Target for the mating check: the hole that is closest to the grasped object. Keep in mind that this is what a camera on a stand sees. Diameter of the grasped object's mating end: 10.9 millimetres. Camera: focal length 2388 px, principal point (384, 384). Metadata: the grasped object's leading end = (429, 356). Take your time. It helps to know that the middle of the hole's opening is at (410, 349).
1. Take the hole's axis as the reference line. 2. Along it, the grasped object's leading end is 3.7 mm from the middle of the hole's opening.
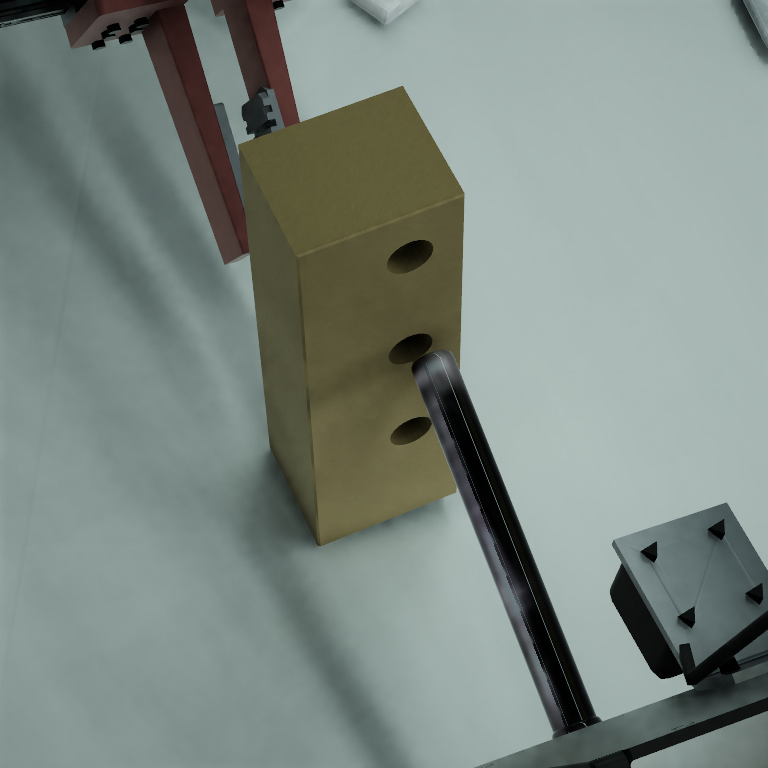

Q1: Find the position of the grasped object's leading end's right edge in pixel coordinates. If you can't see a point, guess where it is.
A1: (450, 348)
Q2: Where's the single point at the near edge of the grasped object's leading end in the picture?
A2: (426, 351)
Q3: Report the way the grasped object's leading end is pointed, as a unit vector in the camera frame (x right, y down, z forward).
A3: [-0.35, -0.91, 0.22]
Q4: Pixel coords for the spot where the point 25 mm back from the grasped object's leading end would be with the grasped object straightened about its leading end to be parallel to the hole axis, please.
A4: (473, 436)
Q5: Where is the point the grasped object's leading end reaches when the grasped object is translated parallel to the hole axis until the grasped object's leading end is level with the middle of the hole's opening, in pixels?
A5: (423, 344)
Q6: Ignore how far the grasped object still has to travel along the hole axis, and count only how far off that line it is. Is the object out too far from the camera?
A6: Yes
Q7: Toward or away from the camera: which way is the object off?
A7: Away from the camera
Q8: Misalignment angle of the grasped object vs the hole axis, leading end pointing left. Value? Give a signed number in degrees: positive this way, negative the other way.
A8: -7
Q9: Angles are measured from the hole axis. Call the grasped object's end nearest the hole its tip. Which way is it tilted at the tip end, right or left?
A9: right
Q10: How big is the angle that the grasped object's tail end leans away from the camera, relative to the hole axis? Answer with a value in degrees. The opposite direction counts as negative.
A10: 16
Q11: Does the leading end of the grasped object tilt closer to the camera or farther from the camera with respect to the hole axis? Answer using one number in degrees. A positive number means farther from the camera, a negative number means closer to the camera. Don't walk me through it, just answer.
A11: -16
